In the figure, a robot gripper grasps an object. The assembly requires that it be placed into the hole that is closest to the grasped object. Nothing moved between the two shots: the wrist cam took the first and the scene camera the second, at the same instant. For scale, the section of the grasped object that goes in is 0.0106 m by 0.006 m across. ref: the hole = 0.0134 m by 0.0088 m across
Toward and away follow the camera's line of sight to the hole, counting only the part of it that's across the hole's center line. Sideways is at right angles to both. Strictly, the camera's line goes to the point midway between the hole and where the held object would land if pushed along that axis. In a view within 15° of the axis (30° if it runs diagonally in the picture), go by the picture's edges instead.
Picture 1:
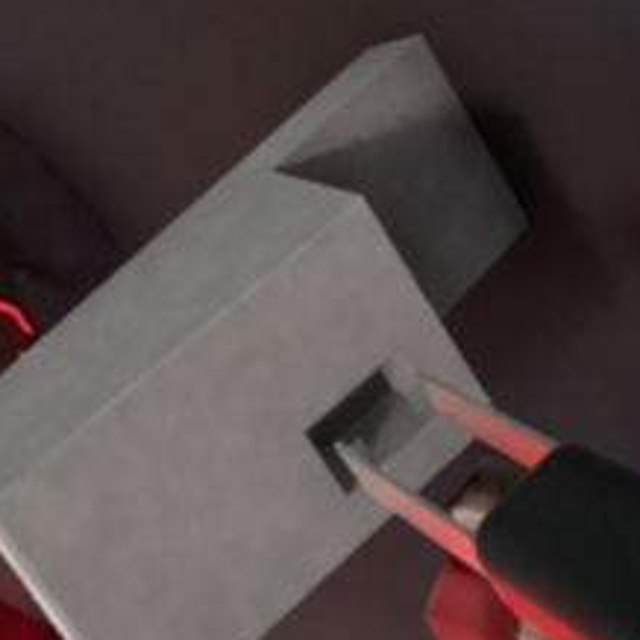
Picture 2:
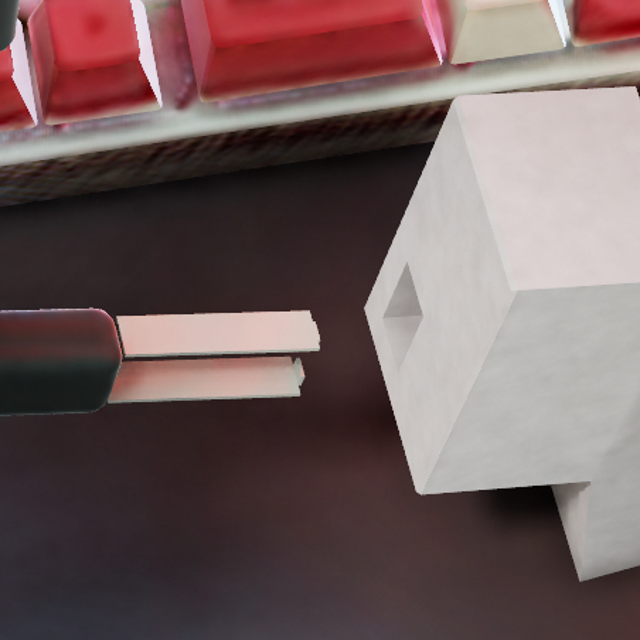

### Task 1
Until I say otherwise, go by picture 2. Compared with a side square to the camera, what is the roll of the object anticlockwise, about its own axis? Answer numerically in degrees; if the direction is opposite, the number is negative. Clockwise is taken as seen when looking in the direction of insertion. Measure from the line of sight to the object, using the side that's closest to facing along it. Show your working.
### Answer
Across its leading end, its midline runs from x=303, y=334 to x=313, y=372
Square to the camera, that would run from x=307, y=330 to x=308, y=376
So it's rolled about 36° anticlockwise
Answer: +36
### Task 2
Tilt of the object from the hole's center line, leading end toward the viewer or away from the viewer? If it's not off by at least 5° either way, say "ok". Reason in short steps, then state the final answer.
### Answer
Leading end at x=308, y=353
30 mm back along its center line: x=86, y=360
If it were straight, that would be at x=85, y=369
The difference has a component of 1.0 px toward the viewer
At about 2.09 px/mm, that's 1.0 / 2.09 = 0.5 mm
Its back end leans asin(0.5 / 30) = 1° that way, so its leading end points away from the viewer
Answer: ok
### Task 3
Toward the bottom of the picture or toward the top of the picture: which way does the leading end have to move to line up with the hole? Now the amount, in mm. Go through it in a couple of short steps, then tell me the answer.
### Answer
Leading end at x=308, y=353, hole at x=402, y=317
Gap along the axis ≈ 15.4 mm
Pushed straight in, it lands at x=420, y=345
Its miss has a component of 29.6 px toward the bottom of the picture
Scale that way ≈ 7.62 px/mm
Offset = 29.6 / 7.62 = 3.9 mm
Answer: 3.9 mm up
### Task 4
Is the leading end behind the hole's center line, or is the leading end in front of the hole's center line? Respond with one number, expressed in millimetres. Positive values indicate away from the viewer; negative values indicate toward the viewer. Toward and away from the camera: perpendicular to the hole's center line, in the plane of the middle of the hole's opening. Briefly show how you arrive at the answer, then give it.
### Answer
Picture 2: leading end at x=308, y=353, hole at x=402, y=317
Picture 1: leading end at x=389, y=428, hole at x=373, y=421
Let g be the gap along the axis, d the offset away from picture 2's camera, and s the offset downward in picture 2
s ≈ 3.9 mm
In picture 2 it looks 12.5 mm out along the axis: 0.94 g + 0.34 d = 12.5
In picture 1 it looks 1.6 mm out along the axis: 0.5 g + 0.73 d - 0.45 s = 1.6
Solving: g = 15.5 mm, d = -6.0 mm
Answer: -6.0
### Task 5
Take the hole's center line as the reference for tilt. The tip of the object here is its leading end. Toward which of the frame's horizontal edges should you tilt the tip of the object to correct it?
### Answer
Toward the top edge
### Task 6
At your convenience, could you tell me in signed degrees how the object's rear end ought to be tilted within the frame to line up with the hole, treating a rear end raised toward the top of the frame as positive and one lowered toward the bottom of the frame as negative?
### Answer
-2°
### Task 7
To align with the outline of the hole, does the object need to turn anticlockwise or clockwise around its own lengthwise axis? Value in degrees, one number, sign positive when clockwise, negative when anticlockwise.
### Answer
+2
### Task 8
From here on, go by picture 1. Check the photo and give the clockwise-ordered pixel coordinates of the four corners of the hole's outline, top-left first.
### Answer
x=303, y=432, x=400, y=347, x=441, y=411, x=346, y=497
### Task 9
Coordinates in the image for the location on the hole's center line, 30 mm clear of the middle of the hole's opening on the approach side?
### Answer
x=525, y=500
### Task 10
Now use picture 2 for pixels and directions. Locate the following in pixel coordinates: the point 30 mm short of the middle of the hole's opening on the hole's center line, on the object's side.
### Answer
x=185, y=332
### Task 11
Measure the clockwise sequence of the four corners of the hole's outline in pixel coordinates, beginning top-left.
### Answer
x=407, y=260, x=423, y=316, x=398, y=373, x=382, y=318
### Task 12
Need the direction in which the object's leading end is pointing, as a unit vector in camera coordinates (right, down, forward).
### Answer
[0.96, -0.03, 0.29]
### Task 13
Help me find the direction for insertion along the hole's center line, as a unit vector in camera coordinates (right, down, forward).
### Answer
[0.96, -0.07, 0.28]
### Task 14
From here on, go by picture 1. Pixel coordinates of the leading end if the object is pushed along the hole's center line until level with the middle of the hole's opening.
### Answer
x=321, y=392
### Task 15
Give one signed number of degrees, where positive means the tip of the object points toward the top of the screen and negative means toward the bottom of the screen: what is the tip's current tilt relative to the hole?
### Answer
2
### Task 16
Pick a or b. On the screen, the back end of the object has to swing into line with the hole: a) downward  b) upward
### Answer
b
